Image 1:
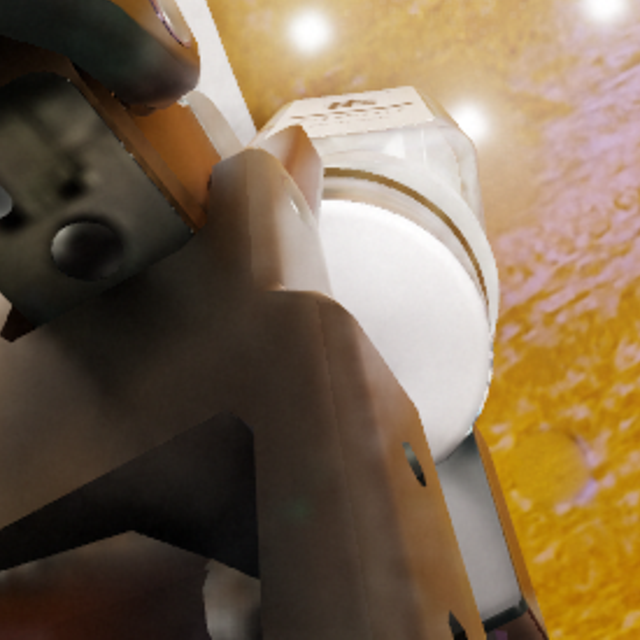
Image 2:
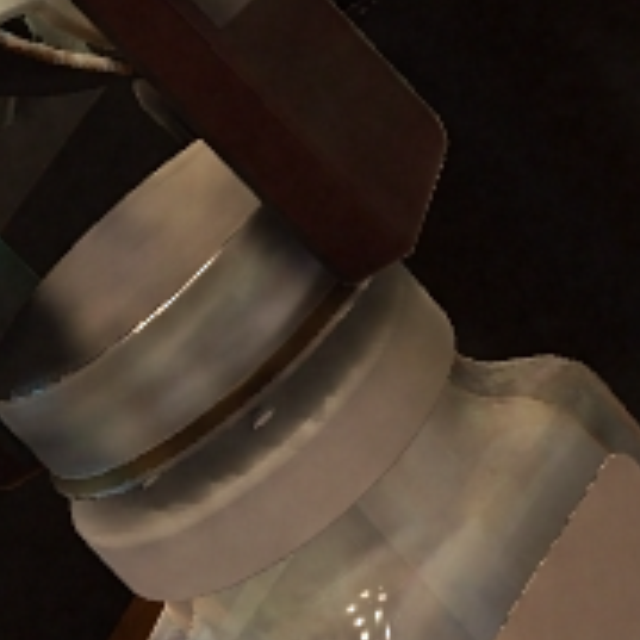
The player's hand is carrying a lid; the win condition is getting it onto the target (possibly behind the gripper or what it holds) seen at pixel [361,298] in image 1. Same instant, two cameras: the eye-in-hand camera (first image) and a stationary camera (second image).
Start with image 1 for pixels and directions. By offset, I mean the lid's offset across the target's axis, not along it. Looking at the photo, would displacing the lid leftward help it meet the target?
No
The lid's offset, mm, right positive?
-3.8 mm
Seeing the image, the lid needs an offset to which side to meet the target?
The right
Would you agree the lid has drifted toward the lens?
No
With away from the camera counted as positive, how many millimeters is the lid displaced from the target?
1.8 mm
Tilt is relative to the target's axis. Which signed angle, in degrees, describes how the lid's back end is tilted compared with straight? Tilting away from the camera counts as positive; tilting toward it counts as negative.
+4°
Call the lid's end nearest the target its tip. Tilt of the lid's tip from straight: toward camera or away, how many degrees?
Toward, 4°
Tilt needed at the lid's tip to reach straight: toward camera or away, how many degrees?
Away, 4°
